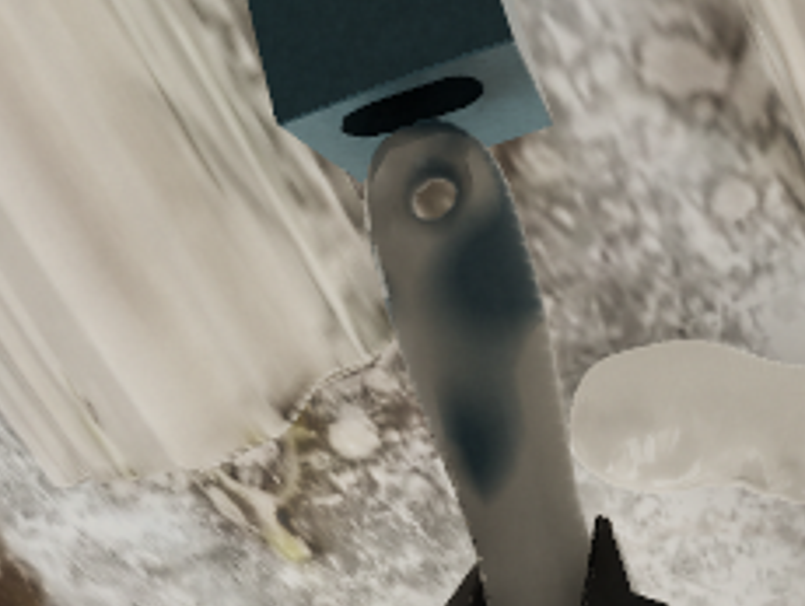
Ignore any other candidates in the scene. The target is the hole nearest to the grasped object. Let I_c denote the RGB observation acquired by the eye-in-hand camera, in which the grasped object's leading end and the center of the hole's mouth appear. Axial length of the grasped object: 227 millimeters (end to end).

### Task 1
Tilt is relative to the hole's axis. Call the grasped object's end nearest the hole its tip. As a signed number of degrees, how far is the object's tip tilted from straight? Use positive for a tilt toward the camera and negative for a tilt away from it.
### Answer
-5°
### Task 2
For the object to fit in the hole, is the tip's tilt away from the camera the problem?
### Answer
Yes
